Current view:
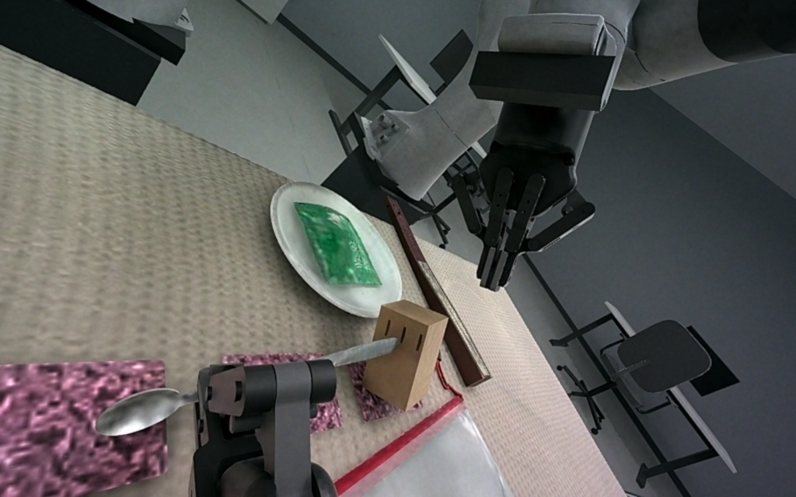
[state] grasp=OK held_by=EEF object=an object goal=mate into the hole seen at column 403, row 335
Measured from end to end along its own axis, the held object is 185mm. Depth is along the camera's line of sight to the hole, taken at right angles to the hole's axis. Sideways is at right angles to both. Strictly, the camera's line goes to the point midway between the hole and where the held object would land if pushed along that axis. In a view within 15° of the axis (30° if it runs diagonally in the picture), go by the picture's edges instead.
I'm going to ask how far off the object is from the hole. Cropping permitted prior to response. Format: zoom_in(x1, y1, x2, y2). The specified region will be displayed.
zoom_in(340, 290, 440, 390)
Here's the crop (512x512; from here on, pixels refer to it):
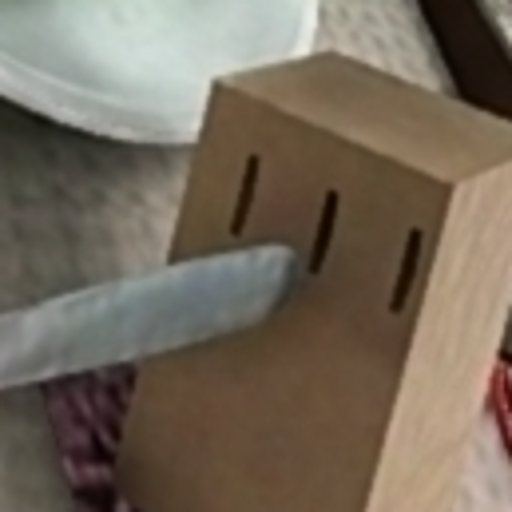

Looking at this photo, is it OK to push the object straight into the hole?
No. Swing the object's tail end 6 deg toward the bottom of the picture and 8 deg toward the viewer, pivoting on its leading end. Shift the object 0.004 m toward the top of the picture and 0.005 m toward the viewer. Then guide it straight in.
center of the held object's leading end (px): (298, 276)
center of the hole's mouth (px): (324, 232)
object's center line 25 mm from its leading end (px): (188, 304)
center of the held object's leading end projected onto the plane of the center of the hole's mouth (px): (311, 270)
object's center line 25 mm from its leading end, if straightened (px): (212, 315)
